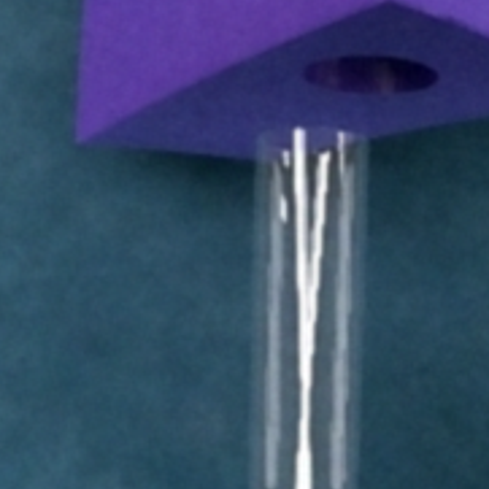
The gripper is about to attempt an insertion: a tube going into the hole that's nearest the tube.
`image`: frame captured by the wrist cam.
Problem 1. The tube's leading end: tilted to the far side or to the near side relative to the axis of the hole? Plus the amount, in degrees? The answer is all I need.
far side, 2°
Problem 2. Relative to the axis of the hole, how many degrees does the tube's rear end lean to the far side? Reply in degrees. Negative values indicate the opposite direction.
-2
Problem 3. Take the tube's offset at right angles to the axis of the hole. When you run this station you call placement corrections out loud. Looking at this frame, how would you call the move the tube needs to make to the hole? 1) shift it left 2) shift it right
2
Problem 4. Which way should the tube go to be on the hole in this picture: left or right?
right
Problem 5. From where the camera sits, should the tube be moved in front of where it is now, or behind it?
behind
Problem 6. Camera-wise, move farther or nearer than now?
Farther
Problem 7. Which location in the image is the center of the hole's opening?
x=370, y=76
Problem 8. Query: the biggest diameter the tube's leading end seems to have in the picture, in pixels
112 px
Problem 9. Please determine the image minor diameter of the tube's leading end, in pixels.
26 px
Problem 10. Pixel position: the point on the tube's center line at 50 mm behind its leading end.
x=304, y=416
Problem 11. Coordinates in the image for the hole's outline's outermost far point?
x=367, y=93
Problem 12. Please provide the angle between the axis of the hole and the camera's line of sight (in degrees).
73°
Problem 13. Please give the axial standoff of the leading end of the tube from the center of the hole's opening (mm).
13.4 mm
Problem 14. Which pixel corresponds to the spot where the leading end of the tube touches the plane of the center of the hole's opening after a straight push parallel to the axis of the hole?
x=314, y=69
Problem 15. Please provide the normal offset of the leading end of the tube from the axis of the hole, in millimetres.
10.6 mm
